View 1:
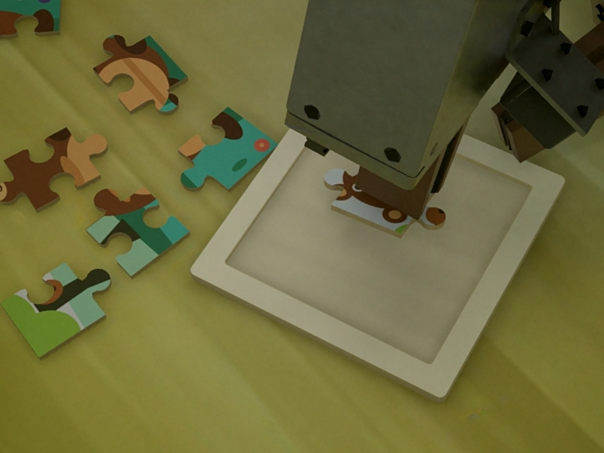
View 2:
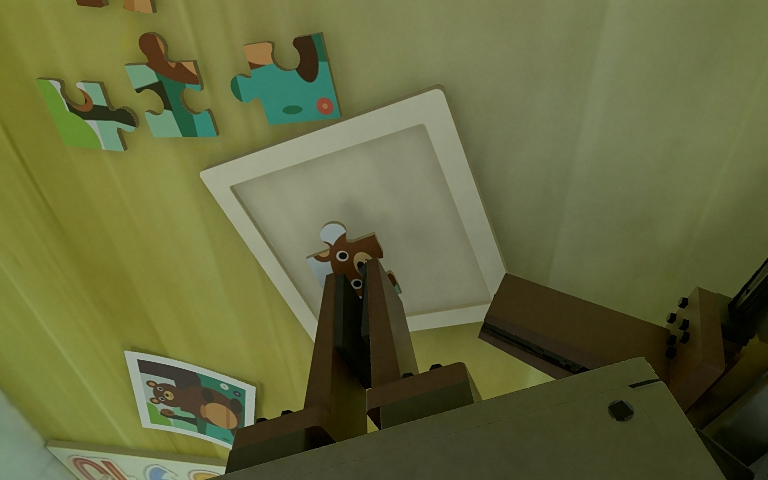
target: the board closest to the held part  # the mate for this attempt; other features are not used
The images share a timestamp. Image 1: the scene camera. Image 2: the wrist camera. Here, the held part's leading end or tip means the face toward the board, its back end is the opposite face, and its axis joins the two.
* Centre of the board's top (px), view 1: (380, 227)
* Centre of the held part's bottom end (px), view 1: (383, 201)
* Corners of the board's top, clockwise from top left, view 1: (336, 103), (533, 189), (430, 368), (223, 266)
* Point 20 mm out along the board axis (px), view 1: (381, 199)
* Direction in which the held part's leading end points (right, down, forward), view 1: [-0.03, 0.72, 0.69]
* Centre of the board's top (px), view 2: (365, 243)
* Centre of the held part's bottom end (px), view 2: (355, 273)
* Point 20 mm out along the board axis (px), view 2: (353, 272)
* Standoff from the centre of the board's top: 19.4 mm
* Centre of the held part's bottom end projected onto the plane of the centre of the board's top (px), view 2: (366, 244)
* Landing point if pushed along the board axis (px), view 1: (382, 228)
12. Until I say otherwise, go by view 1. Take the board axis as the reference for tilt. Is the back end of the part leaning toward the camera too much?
No
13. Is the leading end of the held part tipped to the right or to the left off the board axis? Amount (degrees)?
Left, 3°
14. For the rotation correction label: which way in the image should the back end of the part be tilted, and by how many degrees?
Left, 3°
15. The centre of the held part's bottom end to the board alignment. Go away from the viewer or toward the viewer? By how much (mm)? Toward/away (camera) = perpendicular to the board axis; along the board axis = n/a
Away, 0.4 mm
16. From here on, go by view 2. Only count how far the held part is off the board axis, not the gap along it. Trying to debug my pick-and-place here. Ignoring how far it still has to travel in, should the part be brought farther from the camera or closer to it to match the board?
Closer
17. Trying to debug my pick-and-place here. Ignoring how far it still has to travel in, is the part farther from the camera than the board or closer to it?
Farther
